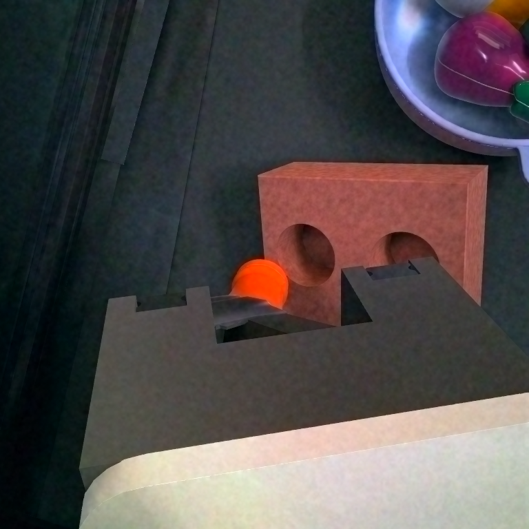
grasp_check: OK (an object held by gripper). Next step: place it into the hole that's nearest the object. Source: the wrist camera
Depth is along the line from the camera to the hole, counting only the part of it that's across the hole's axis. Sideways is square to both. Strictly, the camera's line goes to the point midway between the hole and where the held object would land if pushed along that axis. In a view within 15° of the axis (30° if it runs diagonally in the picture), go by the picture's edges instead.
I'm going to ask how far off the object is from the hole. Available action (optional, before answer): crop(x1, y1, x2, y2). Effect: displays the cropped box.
crop(180, 160, 360, 340)
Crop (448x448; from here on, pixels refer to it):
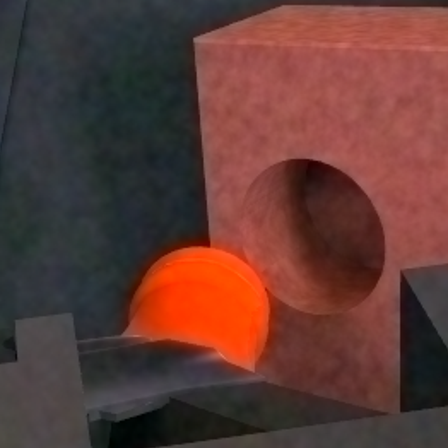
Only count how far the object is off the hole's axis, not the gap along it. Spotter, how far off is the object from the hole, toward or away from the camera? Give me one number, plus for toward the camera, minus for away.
+1.6 mm
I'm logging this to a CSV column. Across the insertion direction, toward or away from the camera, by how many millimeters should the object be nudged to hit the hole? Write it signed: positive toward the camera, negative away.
-1.6
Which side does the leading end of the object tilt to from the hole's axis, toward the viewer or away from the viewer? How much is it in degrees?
Away, 14°
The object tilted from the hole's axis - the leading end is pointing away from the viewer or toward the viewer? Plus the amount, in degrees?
Away, 14°
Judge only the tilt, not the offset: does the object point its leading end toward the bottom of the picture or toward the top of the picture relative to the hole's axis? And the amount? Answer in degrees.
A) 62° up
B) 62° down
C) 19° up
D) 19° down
C
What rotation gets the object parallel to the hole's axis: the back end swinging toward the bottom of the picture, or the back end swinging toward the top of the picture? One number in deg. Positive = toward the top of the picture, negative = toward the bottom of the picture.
19
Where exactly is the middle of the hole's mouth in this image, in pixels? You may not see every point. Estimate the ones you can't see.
(310, 237)
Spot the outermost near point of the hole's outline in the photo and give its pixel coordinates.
(369, 198)
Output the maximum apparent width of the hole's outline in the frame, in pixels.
164 px
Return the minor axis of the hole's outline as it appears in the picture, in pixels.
136 px
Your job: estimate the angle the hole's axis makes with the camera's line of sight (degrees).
33°
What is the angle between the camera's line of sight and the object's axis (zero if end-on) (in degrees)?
31°
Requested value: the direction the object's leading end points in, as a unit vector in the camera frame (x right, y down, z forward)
[0.15, -0.46, 0.88]
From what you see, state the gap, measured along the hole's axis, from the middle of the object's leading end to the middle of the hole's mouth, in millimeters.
36.7 mm
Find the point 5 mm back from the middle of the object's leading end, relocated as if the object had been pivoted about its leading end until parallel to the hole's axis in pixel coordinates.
(186, 315)
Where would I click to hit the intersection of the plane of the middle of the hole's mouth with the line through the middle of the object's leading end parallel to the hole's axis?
(314, 230)
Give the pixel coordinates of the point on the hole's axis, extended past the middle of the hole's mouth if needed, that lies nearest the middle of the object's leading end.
(199, 311)
